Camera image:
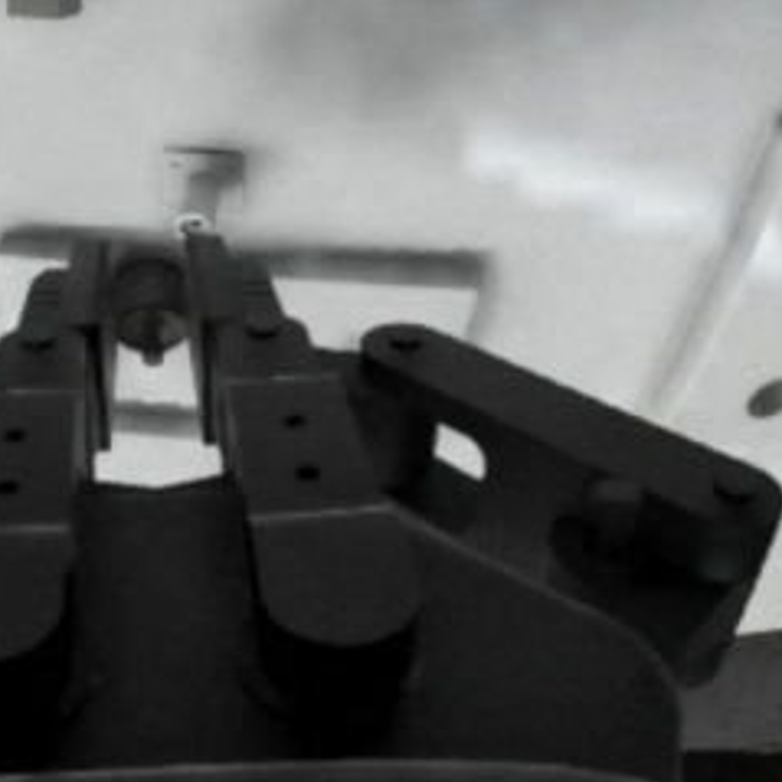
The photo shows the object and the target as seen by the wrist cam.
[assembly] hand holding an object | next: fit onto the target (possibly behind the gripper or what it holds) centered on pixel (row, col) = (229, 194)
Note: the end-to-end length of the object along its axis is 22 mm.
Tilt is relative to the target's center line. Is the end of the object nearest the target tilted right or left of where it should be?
left
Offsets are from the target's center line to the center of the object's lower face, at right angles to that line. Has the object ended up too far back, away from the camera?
No
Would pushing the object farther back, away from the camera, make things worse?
No
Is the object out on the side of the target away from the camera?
No
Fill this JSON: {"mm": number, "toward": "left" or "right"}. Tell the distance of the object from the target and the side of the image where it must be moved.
{"mm": 7.1, "toward": "right"}
